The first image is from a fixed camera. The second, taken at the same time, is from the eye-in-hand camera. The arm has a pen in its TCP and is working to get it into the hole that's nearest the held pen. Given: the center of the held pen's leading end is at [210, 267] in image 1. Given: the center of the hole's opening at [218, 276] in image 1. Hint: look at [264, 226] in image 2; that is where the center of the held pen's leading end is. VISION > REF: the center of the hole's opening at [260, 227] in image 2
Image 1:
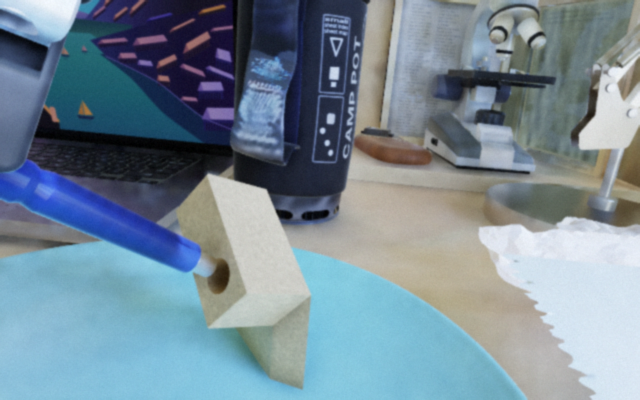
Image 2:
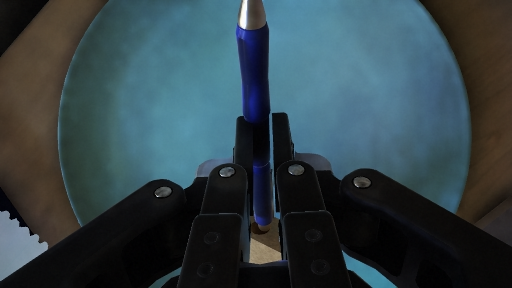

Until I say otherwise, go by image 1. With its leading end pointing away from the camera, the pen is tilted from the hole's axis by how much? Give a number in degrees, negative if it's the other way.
5
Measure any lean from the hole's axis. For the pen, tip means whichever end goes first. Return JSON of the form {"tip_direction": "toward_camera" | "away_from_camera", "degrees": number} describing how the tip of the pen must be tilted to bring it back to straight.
{"tip_direction": "toward_camera", "degrees": 5}
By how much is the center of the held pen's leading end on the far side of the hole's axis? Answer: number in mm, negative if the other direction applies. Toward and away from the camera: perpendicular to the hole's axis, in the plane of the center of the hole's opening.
1.8
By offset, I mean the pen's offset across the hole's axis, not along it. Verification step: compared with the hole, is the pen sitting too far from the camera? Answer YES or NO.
YES
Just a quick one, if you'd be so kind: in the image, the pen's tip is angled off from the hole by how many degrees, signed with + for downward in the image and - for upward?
+15°
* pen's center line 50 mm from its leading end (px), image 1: [62, 202]
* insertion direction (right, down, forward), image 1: [0.64, 0.18, 0.75]
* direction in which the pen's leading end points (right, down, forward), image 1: [0.53, 0.43, 0.73]
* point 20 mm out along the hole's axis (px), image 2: [258, 200]
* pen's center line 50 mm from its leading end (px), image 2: [261, 171]
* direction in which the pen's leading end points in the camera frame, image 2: [0.05, 0.68, 0.73]
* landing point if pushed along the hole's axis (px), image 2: [264, 229]
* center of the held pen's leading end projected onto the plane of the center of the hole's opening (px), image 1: [215, 268]
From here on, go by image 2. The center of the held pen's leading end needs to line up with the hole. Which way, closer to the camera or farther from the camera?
farther
